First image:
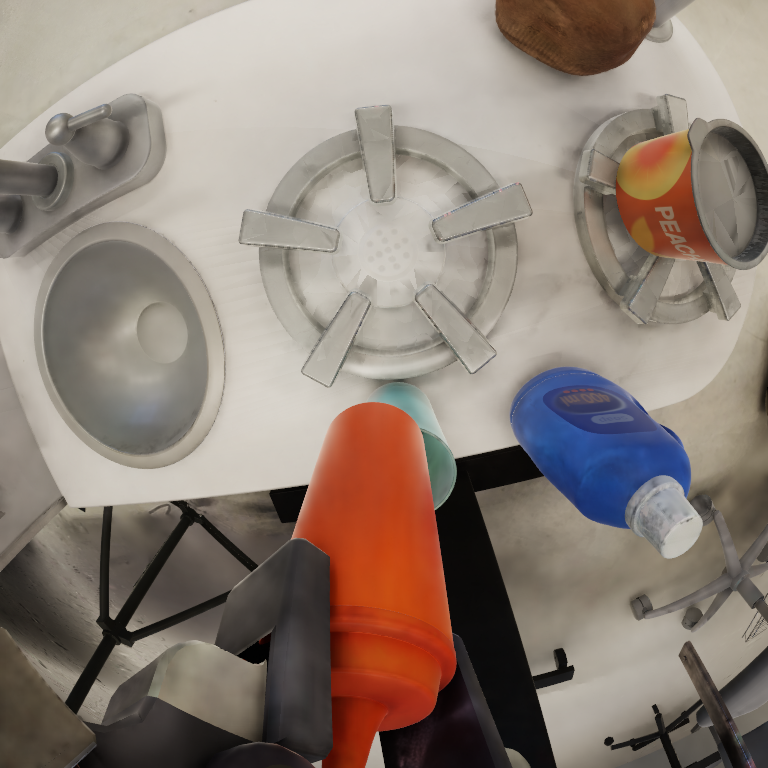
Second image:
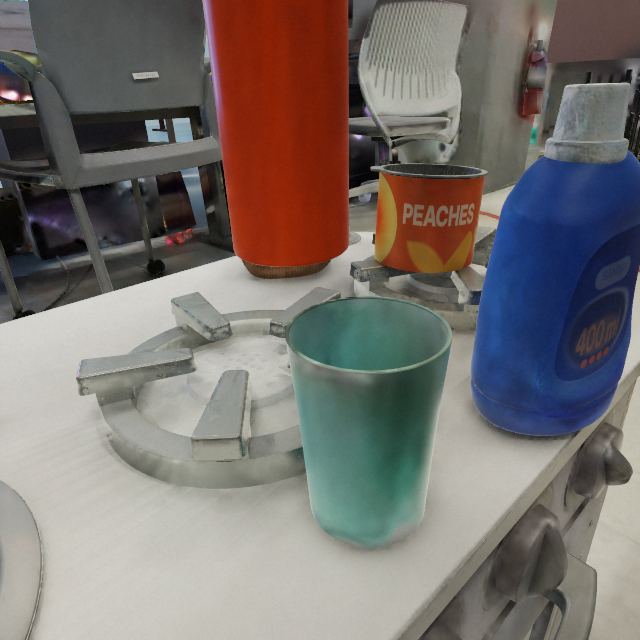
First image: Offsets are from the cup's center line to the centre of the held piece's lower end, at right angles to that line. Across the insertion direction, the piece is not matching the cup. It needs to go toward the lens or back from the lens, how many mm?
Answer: Back from the lens, 24.5 mm.
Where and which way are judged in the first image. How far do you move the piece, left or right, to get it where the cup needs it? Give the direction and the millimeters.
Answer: 9.9 mm right
